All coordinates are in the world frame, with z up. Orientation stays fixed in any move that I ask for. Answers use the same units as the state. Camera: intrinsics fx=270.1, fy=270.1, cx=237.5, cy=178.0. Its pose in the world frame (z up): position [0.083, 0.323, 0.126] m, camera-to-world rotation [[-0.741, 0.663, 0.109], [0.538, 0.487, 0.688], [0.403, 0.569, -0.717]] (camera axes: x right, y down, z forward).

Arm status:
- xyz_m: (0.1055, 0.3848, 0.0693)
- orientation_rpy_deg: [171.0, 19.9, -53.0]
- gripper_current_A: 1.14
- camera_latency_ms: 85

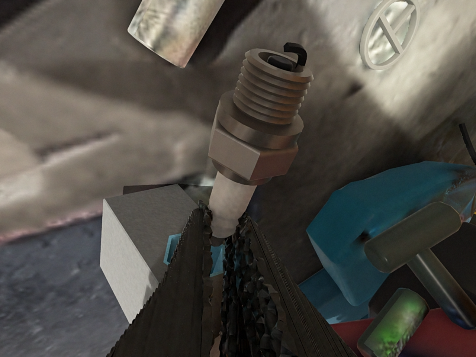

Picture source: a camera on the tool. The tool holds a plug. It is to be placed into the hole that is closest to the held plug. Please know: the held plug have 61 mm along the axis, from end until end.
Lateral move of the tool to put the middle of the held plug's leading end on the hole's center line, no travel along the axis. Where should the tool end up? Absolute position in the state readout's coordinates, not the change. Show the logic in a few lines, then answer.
Now at (0.1055, 0.3848, 0.0693)
Move by (-0.0023, 0.0032, -0.0151)
x: 0.1055 - 0.0023 = 0.1032
y: 0.3848 + 0.0032 = 0.3880
z: 0.0693 - 0.0151 = 0.0542
So: (0.1032, 0.3880, 0.0542)
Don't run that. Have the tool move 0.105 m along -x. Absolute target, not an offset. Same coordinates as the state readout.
(0.0005, 0.3848, 0.0693)
